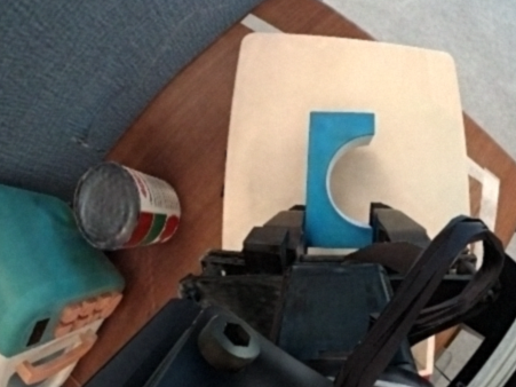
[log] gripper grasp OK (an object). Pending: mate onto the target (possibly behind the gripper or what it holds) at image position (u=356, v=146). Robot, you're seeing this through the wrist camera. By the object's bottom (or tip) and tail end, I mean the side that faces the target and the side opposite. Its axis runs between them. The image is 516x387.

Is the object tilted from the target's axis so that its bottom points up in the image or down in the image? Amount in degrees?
4° up

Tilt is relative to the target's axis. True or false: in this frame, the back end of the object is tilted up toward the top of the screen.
False

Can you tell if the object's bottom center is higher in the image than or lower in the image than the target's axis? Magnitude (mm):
22.4 mm lower

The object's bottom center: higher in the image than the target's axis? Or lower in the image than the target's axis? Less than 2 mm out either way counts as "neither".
Lower

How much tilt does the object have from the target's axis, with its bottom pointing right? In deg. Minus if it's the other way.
10

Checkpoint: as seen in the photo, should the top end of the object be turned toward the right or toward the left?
right

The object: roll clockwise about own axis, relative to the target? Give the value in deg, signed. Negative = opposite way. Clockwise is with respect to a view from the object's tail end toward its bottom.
1

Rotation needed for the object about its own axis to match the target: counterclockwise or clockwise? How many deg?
1° counterclockwise
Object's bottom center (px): (340, 182)
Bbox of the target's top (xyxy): [219, 31, 471, 274]
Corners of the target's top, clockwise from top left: (243, 31), (453, 52), (471, 267), (219, 274)
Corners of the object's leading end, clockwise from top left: (315, 126), (369, 127), (366, 240), (311, 238)
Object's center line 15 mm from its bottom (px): (340, 180)
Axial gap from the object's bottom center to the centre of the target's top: 11.6 mm
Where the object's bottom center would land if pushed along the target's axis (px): (337, 185)
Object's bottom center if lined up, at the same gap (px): (361, 141)
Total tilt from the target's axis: 11°
